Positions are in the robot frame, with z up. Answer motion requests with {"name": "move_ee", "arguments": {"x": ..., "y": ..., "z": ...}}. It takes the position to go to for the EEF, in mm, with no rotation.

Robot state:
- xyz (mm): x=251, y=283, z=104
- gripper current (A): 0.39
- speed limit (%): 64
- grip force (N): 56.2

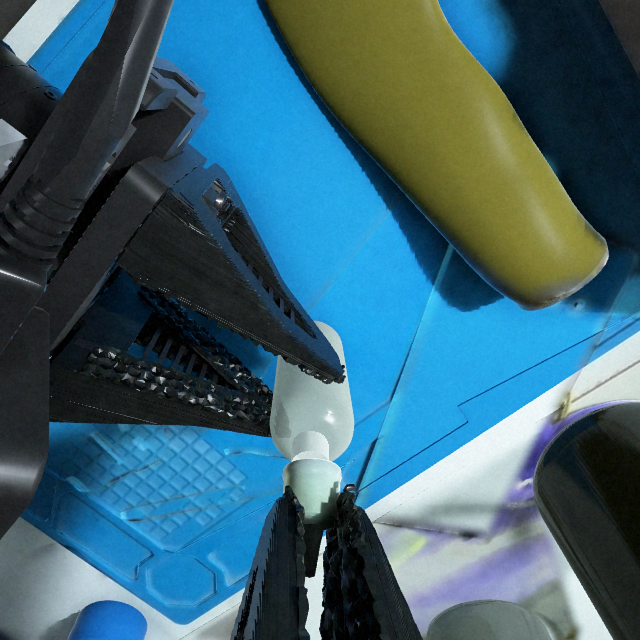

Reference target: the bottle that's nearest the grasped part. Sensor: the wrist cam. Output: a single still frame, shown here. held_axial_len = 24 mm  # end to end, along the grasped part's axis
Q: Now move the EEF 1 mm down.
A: {"name": "move_ee", "arguments": {"x": 251, "y": 283, "z": 103}}
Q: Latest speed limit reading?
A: 64%
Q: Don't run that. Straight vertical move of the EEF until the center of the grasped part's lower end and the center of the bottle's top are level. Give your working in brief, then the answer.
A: Now at x=251, y=283, z=104
Move by x=0, y=0, z=-11
x: 251 + 0 = 251
y: 283 + 0 = 283
z: 104 - 11 = 93
Answer: {"name": "move_ee", "arguments": {"x": 251, "y": 283, "z": 93}}
